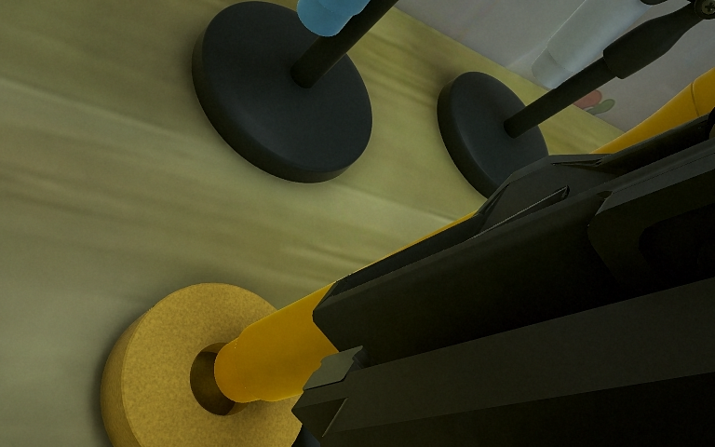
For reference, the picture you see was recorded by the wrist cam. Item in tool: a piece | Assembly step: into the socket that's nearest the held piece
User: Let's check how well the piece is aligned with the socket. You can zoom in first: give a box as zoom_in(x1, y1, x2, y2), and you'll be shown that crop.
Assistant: zoom_in(130, 217, 360, 447)
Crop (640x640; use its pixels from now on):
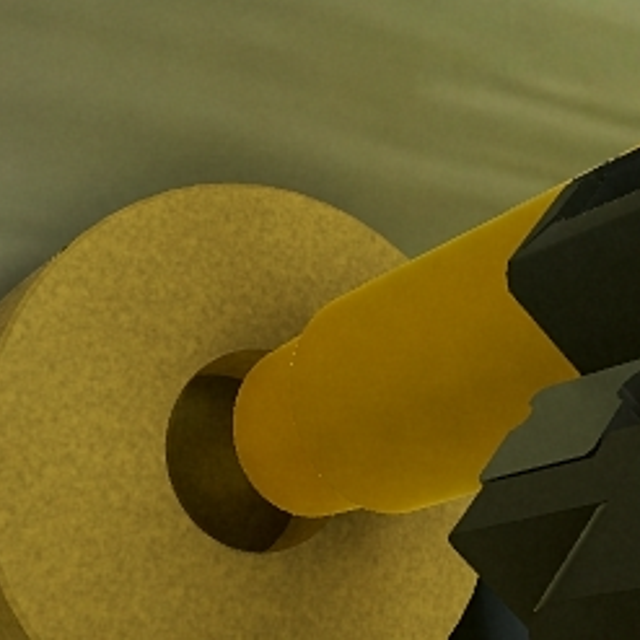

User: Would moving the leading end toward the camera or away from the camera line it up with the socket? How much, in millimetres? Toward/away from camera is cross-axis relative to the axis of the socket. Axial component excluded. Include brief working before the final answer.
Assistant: Leading end at (304, 430), socket at (262, 448)
Gap along the axis ≈ 4.8 mm
Pushed straight in, it lands at (289, 437)
Its miss has a component of 29.4 px away from the camera
Scale that way ≈ 6.41 px/mm
Offset = 29.4 / 6.41 = 4.6 mm
=> 4.6 mm toward

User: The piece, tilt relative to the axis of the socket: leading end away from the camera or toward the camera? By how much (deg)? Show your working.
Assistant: If it were straight, the piece would be seen about 29° from end-on
It's seen about 36° from end-on
Its rear end leans 36 - 29 = 7° away from the camera, so its leading end points toward the camera
=> 7° toward

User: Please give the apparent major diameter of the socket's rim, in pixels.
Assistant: 205

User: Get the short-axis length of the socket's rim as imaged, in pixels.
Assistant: 186

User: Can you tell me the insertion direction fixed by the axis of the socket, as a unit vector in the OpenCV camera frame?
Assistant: [-0.59, 0.38, 0.71]

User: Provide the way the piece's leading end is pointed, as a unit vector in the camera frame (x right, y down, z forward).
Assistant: [-0.69, 0.38, 0.62]

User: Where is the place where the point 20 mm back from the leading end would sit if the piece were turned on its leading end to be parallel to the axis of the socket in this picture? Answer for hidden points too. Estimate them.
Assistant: (372, 400)
